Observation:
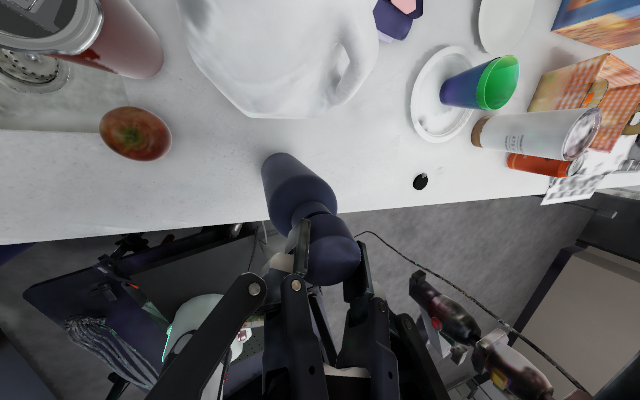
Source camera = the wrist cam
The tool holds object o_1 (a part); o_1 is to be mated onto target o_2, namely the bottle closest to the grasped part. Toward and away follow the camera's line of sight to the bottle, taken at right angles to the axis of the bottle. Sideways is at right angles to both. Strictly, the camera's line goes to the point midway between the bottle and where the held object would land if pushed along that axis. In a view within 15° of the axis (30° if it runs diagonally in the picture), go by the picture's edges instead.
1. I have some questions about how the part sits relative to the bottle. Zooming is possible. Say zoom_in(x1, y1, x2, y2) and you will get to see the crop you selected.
zoom_in(270, 190, 370, 290)
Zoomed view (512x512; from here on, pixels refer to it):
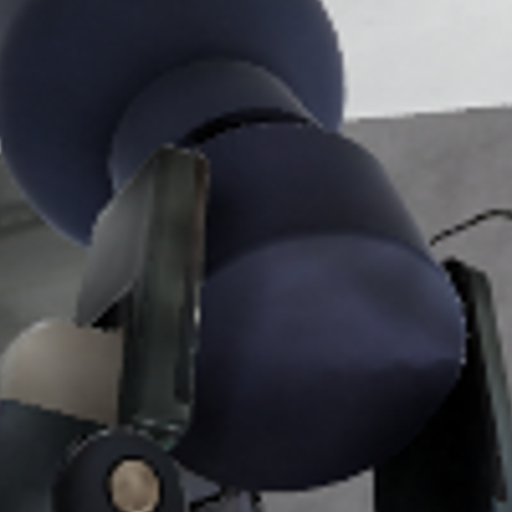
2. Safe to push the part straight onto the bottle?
No. Tilt the part's tail end 9° right, pivoting on its leading end. Shift the part 1.8 mm farther from the camera. Then guide it straight on.
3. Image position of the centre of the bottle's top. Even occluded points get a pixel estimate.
[246, 211]
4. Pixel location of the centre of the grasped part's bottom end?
[266, 244]
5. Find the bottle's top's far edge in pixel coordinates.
[292, 286]
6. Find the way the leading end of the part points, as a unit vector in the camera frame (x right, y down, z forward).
[-0.18, -0.41, 0.90]
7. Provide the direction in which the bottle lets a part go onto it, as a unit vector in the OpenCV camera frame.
[-0.32, -0.36, 0.88]
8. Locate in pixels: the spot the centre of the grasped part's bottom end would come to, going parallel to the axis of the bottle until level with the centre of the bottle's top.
[241, 203]
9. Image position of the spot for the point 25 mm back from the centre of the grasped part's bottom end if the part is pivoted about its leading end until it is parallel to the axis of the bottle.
[331, 348]
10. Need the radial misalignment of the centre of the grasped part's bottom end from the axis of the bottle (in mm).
1.8 mm
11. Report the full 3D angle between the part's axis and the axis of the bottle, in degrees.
9°
